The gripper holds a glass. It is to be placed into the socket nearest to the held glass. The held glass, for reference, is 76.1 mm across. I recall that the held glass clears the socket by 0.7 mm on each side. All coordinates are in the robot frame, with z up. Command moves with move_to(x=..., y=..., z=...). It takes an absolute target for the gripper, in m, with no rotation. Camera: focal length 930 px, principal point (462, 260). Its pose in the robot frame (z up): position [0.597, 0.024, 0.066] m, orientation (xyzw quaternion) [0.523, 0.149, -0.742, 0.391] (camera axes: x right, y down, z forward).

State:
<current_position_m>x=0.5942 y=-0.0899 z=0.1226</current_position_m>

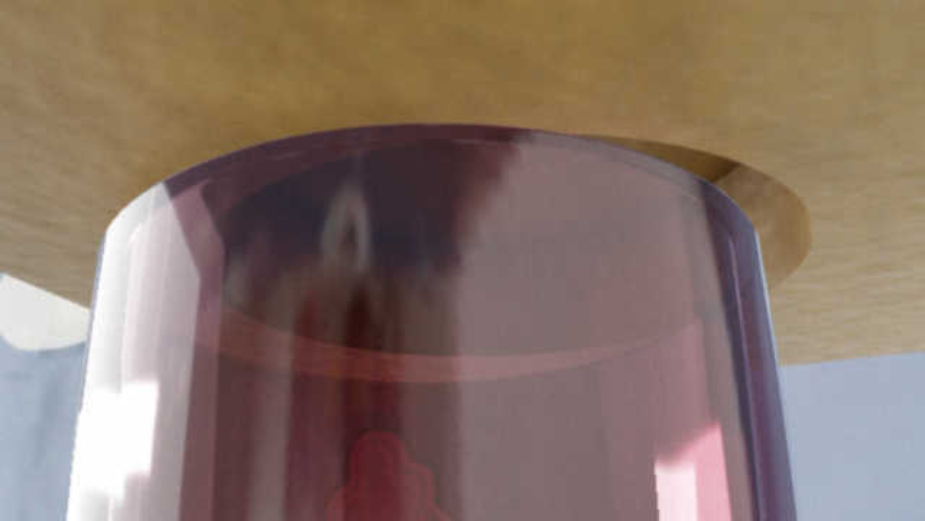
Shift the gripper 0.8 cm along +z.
move_to(x=0.5942, y=-0.0899, z=0.1306)

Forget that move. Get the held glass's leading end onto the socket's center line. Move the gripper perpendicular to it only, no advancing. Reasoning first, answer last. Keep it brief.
Now at x=0.5942 y=-0.0899 z=0.1226
Move by x=-0.0047 y=-0.0110 z=-0.0042
x: 0.5942 - 0.0047 = 0.5895
y: -0.0899 - 0.0110 = -0.1009
z: 0.1226 - 0.0042 = 0.1184
Final answer: move_to(x=0.5895, y=-0.1009, z=0.1184)
